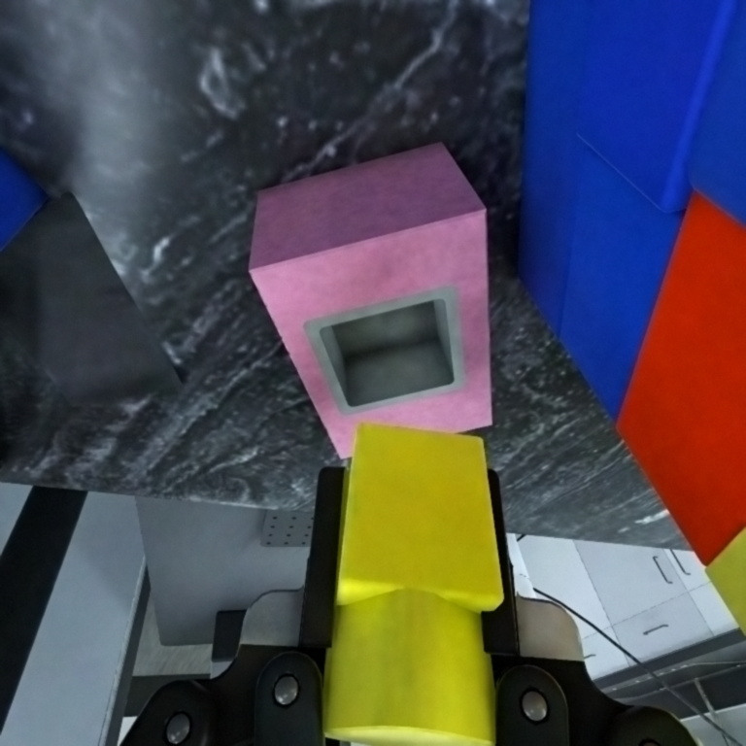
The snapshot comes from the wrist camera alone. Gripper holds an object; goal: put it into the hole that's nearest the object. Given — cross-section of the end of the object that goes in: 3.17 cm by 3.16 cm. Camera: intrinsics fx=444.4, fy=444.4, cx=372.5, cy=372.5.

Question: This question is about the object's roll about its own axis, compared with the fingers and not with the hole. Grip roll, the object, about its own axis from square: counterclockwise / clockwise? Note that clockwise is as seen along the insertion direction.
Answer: clockwise
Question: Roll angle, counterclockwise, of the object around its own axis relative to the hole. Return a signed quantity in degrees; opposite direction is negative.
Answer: -19
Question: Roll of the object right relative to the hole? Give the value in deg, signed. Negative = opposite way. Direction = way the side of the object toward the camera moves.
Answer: 19
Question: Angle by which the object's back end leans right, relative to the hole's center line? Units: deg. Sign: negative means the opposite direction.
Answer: -11
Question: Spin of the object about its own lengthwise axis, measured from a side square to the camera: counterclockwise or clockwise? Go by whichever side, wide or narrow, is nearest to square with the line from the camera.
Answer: clockwise
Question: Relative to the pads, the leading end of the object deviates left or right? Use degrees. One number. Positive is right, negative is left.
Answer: 0
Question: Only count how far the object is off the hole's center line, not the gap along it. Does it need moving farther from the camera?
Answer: No.
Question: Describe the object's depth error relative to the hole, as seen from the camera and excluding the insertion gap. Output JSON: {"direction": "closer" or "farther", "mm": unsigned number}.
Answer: {"direction": "farther", "mm": 11}
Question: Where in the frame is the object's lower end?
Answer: (410, 464)
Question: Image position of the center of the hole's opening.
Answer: (392, 358)
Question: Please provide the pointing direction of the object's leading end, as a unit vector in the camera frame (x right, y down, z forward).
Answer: [0.07, -0.71, 0.70]
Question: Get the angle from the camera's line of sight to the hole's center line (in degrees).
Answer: 44 deg
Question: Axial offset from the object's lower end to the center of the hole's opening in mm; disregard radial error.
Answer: 30 mm
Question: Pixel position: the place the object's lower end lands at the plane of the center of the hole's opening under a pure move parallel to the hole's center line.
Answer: (392, 383)
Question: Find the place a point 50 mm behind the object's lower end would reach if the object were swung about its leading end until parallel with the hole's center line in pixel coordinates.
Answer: (457, 684)
